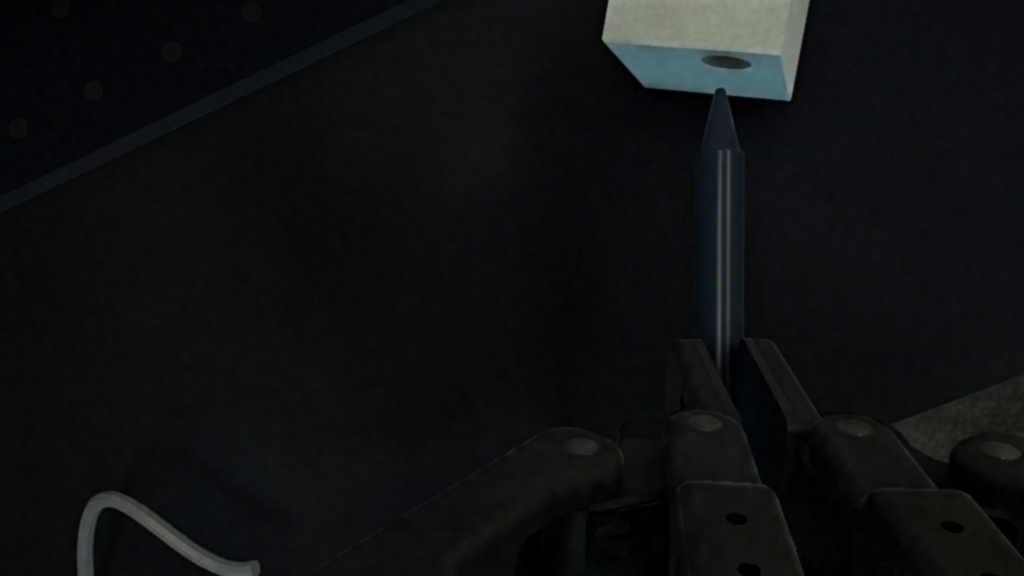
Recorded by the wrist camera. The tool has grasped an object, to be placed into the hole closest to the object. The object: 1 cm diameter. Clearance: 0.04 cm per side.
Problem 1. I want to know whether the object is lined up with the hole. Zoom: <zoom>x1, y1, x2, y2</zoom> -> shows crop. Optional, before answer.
<zoom>590, 0, 890, 300</zoom>
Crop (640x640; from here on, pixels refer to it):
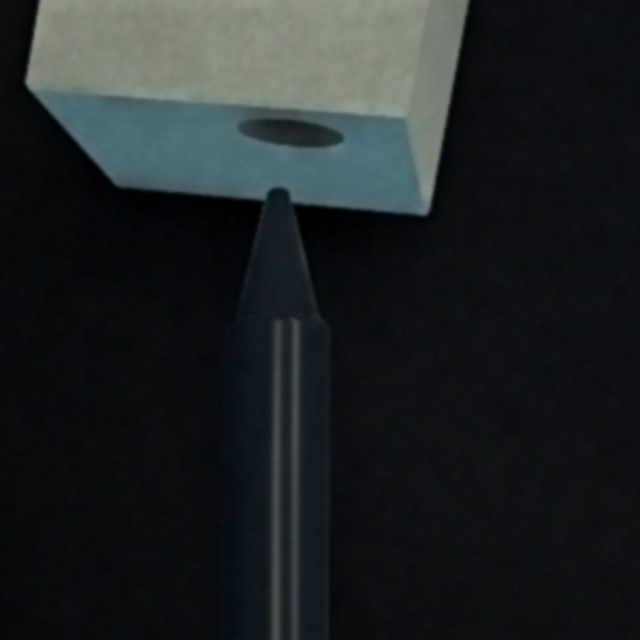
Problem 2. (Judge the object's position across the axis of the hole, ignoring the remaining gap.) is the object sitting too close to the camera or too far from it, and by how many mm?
too close to the camera, 6 mm
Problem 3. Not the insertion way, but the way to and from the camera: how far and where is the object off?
6 mm too close to the camera
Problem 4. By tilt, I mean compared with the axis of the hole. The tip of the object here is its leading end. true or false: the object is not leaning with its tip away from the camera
false
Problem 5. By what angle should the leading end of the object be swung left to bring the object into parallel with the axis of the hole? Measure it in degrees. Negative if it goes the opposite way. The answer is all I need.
-9
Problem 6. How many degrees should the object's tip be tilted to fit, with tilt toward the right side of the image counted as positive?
9°
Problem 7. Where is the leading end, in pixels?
(278, 189)
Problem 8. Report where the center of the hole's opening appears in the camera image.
(290, 133)
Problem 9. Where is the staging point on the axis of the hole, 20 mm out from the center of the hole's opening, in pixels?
(254, 326)
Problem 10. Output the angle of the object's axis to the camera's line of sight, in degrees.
70
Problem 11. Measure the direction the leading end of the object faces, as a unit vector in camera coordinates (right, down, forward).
[0.04, -0.99, 0.12]
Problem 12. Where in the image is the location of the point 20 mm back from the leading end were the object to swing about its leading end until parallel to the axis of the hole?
(241, 388)
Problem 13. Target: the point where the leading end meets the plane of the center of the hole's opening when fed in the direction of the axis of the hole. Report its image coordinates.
(291, 117)
